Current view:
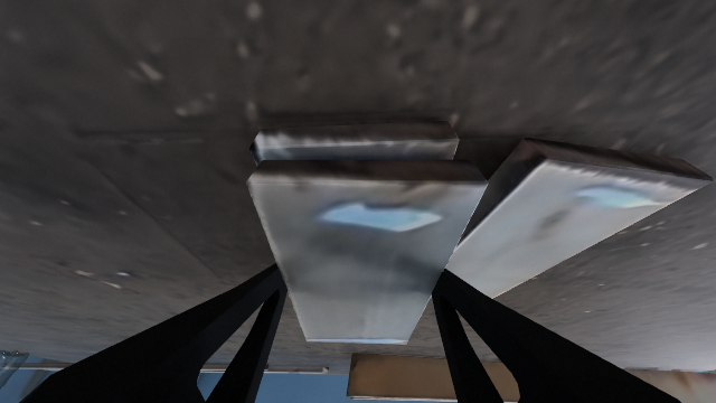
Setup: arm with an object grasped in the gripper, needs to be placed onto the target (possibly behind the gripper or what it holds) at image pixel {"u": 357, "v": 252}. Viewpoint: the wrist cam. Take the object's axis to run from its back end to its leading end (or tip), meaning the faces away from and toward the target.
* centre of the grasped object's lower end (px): (358,272)
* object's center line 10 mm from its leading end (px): (358,288)
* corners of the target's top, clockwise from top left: (240,145), (462,140), (406,296), (317,296)
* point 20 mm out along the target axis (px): (357,284)
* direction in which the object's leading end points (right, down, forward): [0.03, -0.65, 0.76]
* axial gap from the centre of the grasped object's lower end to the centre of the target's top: 1.22 cm
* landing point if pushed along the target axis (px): (358,253)
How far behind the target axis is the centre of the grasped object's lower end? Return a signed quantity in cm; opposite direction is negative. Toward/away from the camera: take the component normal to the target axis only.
0.15
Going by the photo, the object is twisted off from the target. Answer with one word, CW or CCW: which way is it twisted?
CW
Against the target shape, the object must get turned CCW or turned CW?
CCW
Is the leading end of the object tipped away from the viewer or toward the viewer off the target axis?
away
